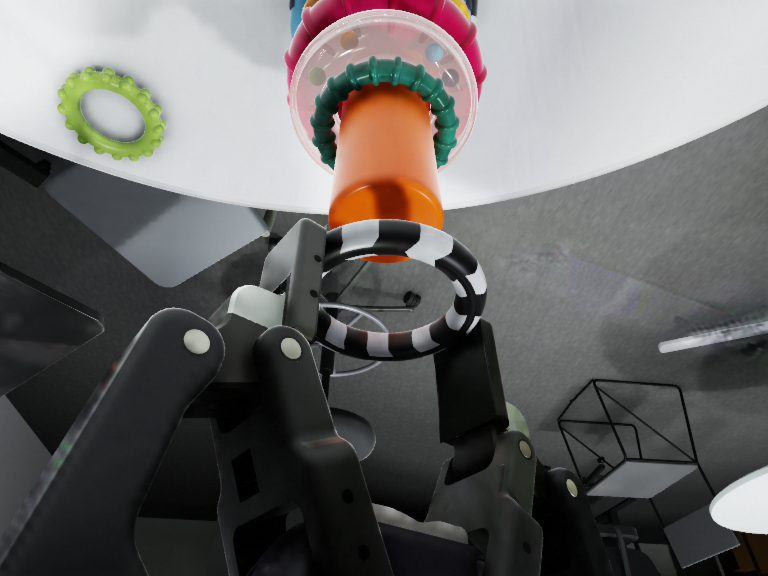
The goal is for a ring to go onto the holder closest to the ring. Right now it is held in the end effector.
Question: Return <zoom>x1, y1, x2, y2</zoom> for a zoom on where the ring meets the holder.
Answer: <zoom>240, 100, 550, 410</zoom>
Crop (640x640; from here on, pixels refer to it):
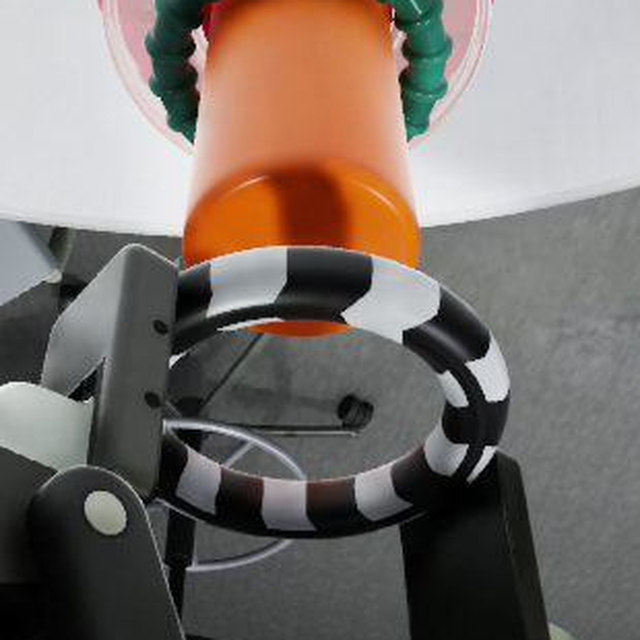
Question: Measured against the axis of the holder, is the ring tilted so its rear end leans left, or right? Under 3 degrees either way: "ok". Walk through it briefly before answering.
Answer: Leading end at (300, 382)
10 mm back along its center line: (300, 434)
If it were straight, that would be at (301, 435)
The difference has a component of 0.7 px left
At about 6.95 px/mm, that's 0.7 / 6.95 = 0.1 mm
Its rear end leans asin(0.1 / 10) = 1° that way, so its leading end points right
Answer: ok
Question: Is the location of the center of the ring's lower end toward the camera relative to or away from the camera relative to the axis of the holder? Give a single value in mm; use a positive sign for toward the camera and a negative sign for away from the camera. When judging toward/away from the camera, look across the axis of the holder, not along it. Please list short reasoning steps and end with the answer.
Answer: Leading end at (300, 382), holder at (301, 264)
Gap along the axis ≈ 28.2 mm
Pushed straight on, it lands at (300, 254)
Its miss has a component of 9.7 px toward the camera
Scale that way ≈ 4.4 px/mm
Offset = 9.7 / 4.4 = 2.2 mm
Answer: 2.2
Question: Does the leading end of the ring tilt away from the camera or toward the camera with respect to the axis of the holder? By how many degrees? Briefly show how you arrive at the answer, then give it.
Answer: If it were straight, the ring would be seen about 49° from end-on
It's seen about 49° from end-on
Its rear end leans 49 - 49 = 0°
Answer: 0 degrees
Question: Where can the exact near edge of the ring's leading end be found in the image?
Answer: (300, 237)
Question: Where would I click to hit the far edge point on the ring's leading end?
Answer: (301, 492)
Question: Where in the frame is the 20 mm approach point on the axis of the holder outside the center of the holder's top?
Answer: (301, 351)
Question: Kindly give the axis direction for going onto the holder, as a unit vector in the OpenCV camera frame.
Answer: [0.00, -0.76, 0.65]
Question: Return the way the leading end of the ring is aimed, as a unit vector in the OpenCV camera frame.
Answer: [0.01, -0.76, 0.65]
